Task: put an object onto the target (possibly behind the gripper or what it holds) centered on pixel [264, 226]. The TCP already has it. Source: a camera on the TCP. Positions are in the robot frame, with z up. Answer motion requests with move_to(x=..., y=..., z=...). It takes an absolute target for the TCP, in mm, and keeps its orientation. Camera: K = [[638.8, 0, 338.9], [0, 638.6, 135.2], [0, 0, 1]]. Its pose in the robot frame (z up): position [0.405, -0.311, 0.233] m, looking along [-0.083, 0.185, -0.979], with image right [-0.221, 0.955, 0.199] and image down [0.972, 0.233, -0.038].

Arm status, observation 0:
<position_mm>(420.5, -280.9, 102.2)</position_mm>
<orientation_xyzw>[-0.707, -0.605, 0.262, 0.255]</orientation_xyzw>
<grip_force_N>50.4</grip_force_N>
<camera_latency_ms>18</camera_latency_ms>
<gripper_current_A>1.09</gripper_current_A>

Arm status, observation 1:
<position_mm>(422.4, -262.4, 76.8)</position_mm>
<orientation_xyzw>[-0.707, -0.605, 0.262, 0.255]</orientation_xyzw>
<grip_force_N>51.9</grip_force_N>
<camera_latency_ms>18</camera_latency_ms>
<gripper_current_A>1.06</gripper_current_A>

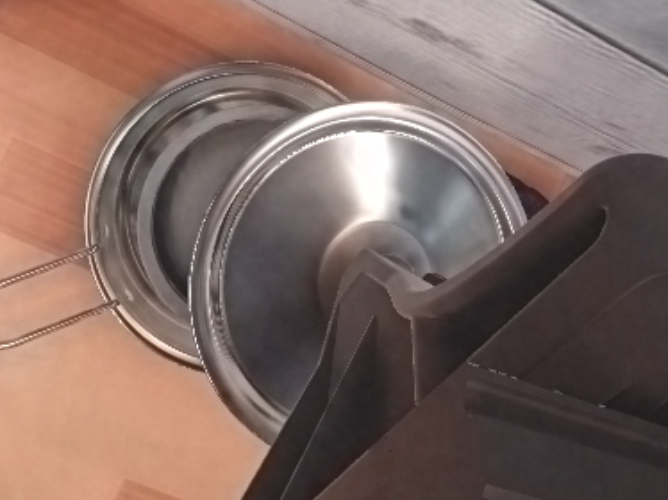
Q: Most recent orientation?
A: [-0.707, -0.605, 0.262, 0.255]

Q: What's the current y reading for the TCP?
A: -262.4 mm

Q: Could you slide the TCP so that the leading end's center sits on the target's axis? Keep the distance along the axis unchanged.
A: move_to(x=415.2, y=-292.8, z=76.8)

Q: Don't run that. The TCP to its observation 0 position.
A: move_to(x=420.5, y=-280.9, z=102.2)
